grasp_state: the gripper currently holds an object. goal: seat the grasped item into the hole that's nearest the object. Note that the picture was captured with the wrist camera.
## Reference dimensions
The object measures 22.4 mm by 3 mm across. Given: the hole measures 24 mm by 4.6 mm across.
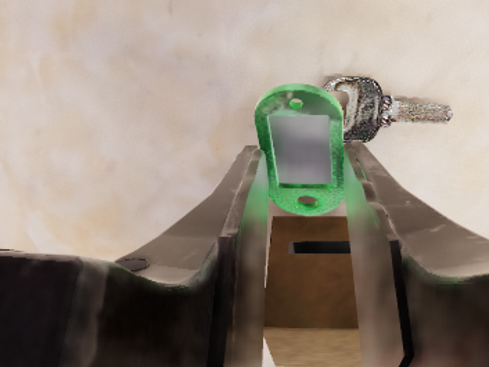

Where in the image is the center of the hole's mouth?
[330, 247]
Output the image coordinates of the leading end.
[308, 212]
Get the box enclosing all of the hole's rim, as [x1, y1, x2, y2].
[292, 241, 367, 253]
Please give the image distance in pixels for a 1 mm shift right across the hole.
3.2
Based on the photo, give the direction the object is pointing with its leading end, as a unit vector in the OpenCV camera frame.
[0.11, 0.76, 0.64]
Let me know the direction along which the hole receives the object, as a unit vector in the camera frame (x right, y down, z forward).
[0.12, 0.71, 0.69]
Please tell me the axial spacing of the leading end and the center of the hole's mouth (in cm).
1.6 cm
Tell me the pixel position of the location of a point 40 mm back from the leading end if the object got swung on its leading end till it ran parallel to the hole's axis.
[297, 122]
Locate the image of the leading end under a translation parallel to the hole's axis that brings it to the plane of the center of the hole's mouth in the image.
[311, 239]
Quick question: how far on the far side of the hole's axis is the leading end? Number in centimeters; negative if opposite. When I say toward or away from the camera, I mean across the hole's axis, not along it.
+0.4
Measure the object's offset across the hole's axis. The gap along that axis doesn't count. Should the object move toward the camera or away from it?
toward
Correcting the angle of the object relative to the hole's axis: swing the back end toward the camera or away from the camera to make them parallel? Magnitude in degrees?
Toward, 4 degrees
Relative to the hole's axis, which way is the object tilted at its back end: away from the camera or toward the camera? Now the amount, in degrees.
Away, 4 degrees
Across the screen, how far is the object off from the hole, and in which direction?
6 mm to the left
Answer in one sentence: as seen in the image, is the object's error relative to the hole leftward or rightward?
Its error is leftward.
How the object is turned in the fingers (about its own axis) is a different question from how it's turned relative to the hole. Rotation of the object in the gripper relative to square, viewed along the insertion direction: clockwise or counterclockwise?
Clockwise
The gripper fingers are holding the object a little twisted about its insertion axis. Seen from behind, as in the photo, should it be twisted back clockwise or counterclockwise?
Counterclockwise
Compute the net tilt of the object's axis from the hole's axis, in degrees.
4 degrees
